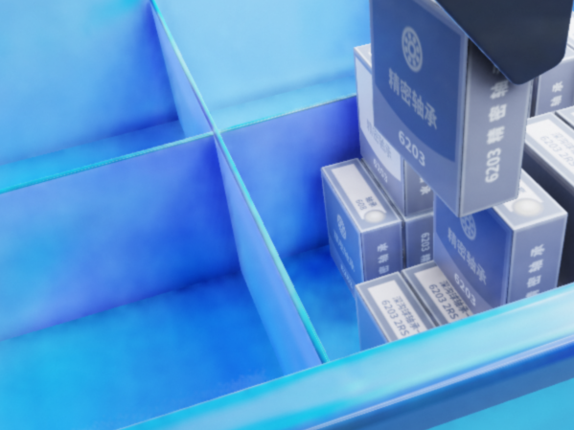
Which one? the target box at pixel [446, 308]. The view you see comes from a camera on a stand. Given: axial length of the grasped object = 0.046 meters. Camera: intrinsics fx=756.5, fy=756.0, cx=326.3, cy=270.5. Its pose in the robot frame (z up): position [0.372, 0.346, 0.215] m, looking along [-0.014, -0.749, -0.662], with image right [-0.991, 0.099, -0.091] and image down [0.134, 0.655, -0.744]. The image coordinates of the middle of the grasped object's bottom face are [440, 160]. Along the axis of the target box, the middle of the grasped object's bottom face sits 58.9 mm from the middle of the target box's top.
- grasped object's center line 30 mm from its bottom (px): [444, 48]
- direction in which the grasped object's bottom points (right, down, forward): [0.07, 0.74, 0.67]
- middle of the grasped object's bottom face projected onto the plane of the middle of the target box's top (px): [438, 324]
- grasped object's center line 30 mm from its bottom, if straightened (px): [441, 47]
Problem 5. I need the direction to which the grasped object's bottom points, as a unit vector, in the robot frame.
[0.02, -0.01, -1.00]
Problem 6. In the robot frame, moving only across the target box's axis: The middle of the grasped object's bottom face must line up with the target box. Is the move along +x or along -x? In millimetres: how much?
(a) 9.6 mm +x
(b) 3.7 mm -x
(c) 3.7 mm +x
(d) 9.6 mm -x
b
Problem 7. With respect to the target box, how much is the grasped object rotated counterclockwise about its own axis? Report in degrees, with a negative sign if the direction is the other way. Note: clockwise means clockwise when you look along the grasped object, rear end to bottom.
3
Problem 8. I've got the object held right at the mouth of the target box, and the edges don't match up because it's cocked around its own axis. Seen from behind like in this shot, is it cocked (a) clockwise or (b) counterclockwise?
b
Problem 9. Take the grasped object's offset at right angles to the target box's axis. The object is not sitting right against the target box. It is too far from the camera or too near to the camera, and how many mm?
Too near to the camera, by 7.2 mm.
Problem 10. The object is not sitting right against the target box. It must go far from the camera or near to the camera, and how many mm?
Far from the camera, by 7.2 mm.
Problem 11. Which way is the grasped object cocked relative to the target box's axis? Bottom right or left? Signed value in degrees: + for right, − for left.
-1
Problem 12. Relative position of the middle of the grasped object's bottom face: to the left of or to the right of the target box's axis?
left
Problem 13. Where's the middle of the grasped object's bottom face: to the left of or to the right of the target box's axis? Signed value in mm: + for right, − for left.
-2.2
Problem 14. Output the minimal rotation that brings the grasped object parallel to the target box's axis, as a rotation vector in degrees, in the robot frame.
[1, 1, 0]
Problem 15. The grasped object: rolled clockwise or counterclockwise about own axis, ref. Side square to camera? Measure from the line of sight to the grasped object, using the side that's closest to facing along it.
counterclockwise
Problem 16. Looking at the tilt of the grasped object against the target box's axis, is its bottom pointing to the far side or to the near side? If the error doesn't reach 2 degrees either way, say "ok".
ok
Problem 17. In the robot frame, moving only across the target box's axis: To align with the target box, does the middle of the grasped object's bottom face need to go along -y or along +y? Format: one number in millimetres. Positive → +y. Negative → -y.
-6.5
